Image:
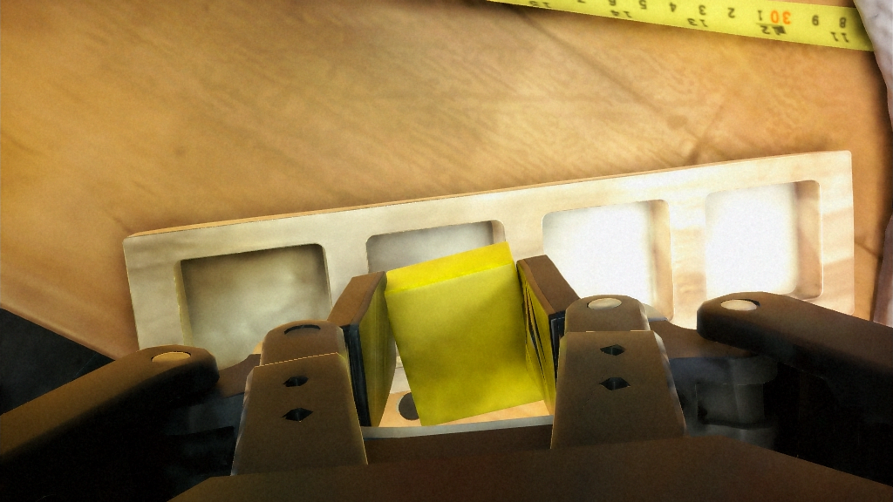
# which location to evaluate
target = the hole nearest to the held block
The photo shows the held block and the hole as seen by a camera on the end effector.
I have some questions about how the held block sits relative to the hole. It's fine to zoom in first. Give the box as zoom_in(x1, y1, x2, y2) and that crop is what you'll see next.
zoom_in(190, 122, 570, 502)
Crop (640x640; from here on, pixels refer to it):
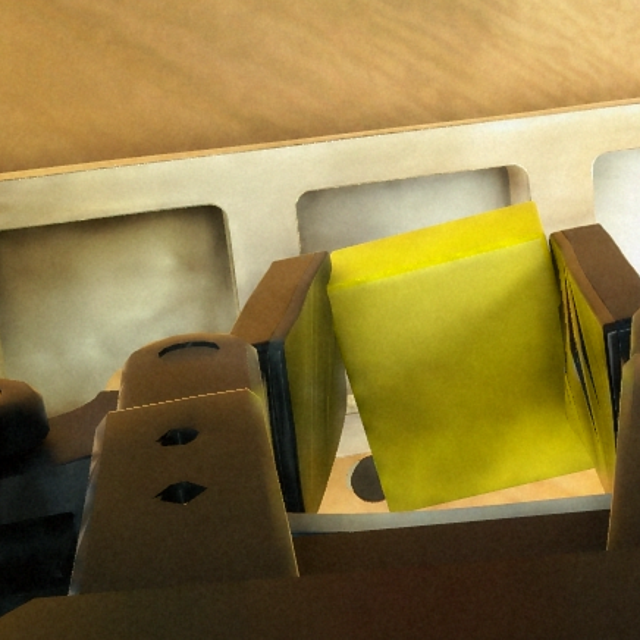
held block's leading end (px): (462, 334)
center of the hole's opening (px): (423, 289)
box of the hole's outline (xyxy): [292, 161, 546, 417]
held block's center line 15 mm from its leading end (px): (465, 379)
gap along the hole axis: 40 mm
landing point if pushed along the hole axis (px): (410, 278)
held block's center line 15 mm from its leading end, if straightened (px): (489, 363)
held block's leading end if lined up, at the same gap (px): (478, 348)
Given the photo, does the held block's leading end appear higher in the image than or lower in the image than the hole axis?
higher
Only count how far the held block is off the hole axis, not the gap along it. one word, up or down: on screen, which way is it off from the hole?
up
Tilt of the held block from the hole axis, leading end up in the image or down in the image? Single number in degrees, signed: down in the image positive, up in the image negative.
-8
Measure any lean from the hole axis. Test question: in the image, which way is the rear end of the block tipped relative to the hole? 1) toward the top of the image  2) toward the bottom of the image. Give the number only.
2
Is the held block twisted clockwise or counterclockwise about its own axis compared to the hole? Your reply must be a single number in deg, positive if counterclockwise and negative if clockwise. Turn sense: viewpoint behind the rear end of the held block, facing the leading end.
10
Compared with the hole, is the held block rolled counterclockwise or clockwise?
counterclockwise
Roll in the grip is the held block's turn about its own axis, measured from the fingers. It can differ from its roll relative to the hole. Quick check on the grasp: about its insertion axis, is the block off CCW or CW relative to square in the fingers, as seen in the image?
CCW
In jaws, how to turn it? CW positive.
+10°
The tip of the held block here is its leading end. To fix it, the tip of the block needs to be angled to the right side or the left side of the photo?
It needs to be angled to the left side.
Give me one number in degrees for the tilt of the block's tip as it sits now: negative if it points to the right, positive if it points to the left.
-11°
